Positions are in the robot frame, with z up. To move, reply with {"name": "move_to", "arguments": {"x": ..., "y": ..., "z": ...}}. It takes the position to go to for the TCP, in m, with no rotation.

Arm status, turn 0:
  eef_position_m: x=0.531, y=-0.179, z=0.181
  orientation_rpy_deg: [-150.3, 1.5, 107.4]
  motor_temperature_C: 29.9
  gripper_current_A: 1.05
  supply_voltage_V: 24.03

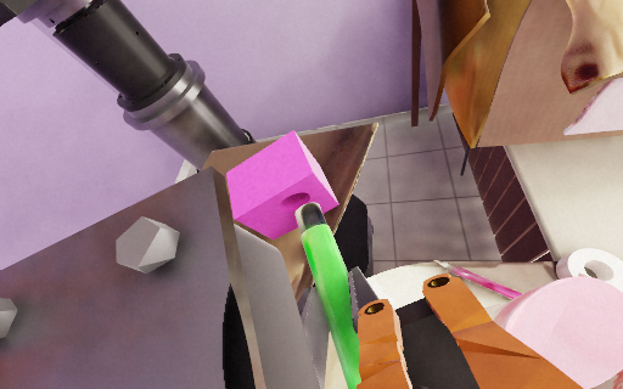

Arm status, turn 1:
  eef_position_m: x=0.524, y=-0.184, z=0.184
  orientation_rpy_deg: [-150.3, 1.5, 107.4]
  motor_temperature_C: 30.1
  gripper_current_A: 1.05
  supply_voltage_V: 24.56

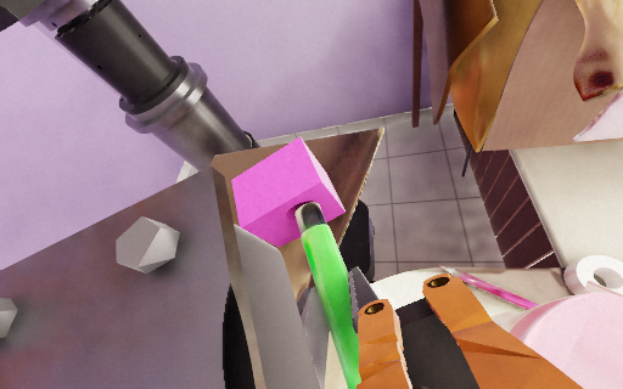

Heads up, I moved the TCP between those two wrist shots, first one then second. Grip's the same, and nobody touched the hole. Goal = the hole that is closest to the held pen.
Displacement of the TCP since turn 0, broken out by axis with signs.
x=-0.007, y=-0.005, z=0.003
